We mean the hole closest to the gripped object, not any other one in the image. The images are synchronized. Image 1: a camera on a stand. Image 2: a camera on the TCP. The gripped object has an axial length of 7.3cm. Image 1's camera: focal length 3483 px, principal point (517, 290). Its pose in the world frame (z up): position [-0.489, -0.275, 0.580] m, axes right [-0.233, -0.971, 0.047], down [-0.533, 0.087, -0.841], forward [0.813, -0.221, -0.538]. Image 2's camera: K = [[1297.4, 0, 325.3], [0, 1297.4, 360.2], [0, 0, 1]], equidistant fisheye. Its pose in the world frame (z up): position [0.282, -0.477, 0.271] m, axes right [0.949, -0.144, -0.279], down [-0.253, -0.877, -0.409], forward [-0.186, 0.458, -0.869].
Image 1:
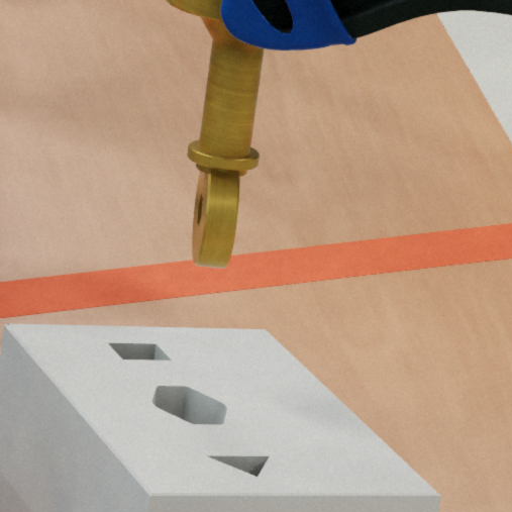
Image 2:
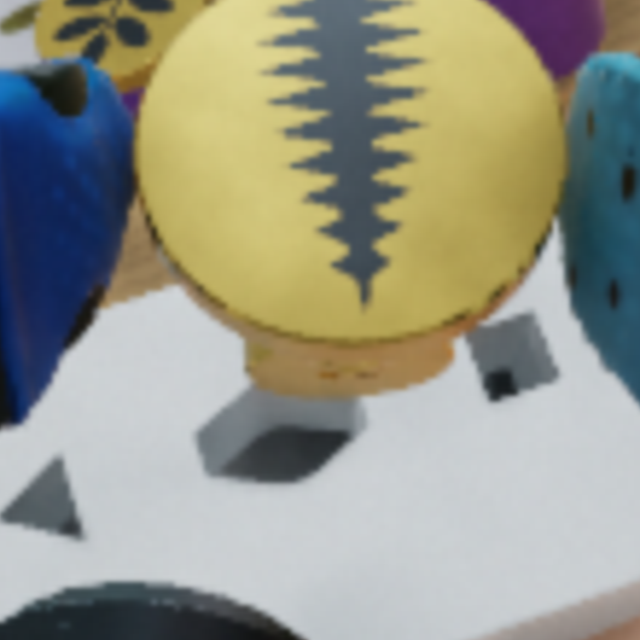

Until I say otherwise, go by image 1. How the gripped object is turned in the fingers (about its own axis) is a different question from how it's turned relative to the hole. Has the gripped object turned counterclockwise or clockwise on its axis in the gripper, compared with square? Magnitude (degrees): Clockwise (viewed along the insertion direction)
counterclockwise, 5 degrees
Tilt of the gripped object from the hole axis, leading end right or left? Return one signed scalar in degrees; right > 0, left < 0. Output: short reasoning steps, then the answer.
Leading end at (208, 264)
50 mm back along its center line: (234, 74)
If it were straight, that would be at (234, 73)
The difference has a component of 0.0 px left
At about 4.03 px/mm, that's 0.0 / 4.03 = 0.0 mm
Its rear end leans asin(0.0 / 50) = 0° that way
So: 0
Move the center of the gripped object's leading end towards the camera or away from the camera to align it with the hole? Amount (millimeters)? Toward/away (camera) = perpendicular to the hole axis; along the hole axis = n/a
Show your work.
Image 1: leading end at (208, 264), hole at (189, 405)
Image 2: leading end at (348, 372), hole at (281, 429)
Let g be the gap along the axis, d the offset away from image 1's camera, and s the offset to the right in image 1
s ≈ -0.1 mm
In image 1 it looks 35.8 mm out along the axis: 0.95 g + 0.31 d = 35.8
In image 2 it looks 10.5 mm across the axis (right is positive): 0.98 d - 0.18 s = 10.5
Solving: g = 34.2 mm, d = 10.7 mm
So: towards, 10.7 mm
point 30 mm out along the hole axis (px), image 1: (205, 292)
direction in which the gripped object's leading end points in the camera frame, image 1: [-0.15, 0.95, 0.28]
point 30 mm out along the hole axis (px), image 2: (274, 378)
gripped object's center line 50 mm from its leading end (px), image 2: (349, 235)
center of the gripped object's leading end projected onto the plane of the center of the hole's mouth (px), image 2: (344, 432)
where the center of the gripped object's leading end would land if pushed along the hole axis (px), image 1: (191, 392)
